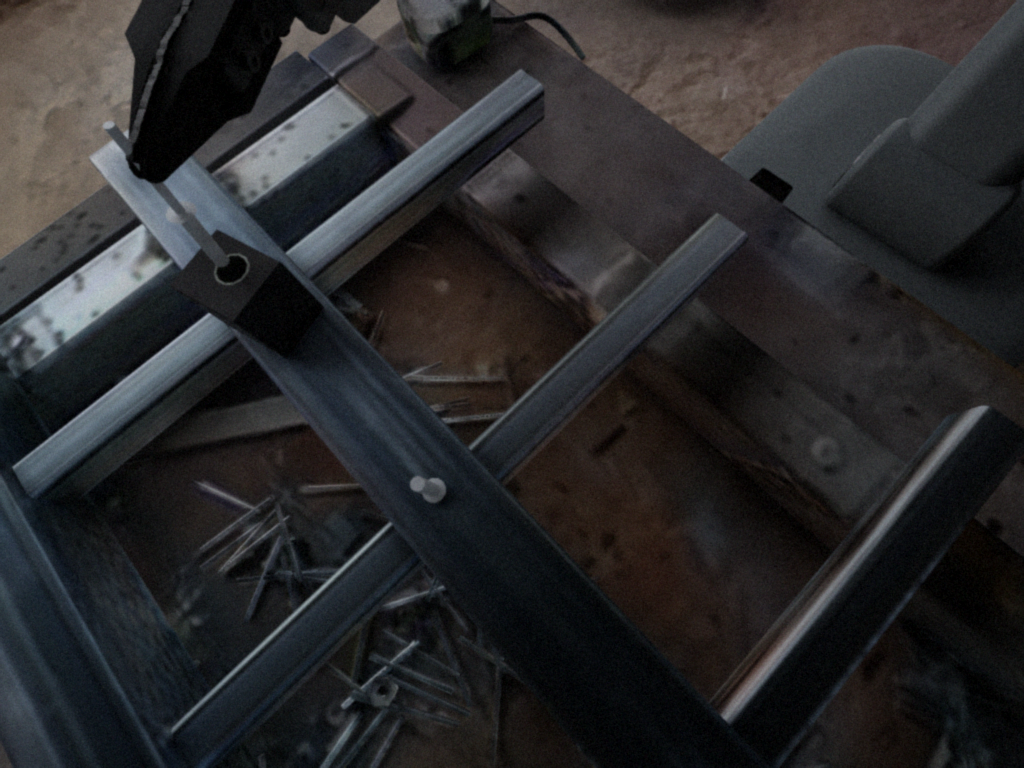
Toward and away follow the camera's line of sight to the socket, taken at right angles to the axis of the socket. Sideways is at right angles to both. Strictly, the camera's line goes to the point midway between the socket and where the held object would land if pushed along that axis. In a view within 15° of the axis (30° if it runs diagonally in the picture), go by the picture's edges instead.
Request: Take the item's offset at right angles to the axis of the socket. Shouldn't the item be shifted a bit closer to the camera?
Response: Yes

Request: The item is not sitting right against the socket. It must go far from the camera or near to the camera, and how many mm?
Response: Near to the camera, by 4.2 mm.

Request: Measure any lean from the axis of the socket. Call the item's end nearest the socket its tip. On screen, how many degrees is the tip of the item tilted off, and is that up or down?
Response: 8°, down
